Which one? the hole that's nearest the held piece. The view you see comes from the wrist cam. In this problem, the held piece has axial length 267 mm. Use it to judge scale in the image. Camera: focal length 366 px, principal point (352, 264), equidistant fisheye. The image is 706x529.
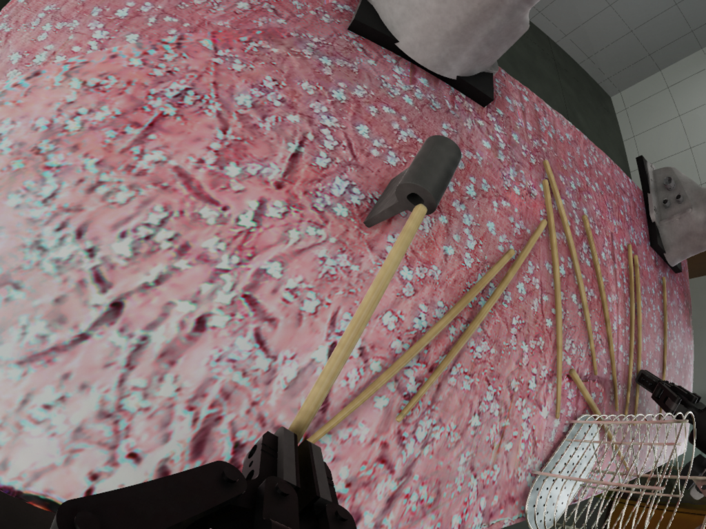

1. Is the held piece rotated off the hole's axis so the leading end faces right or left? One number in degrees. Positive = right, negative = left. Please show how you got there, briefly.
Leading end at (422, 206)
50 mm back along its center line: (384, 277)
If it were straight, that would be at (383, 277)
The difference has a component of 0.6 px right
At about 2.01 px/mm, that's 0.6 / 2.01 = 0.3 mm
Its back end leans asin(0.3 / 50) = 0° that way
So: 0

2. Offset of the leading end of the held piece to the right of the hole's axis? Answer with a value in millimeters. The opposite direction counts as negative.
5.4

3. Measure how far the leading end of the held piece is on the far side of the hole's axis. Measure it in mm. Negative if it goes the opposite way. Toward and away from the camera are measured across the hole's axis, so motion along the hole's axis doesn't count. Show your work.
Leading end at (422, 206), hole at (415, 199)
Gap along the axis ≈ 8.5 mm
Pushed straight in, it lands at (428, 196)
Its miss has a component of 9.1 px to the near side
Scale that way ≈ 1.04 px/mm
Offset = 9.1 / 1.04 = 8.8 mm
So: -8.8

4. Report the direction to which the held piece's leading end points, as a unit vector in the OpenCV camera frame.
[0.47, -0.78, 0.41]
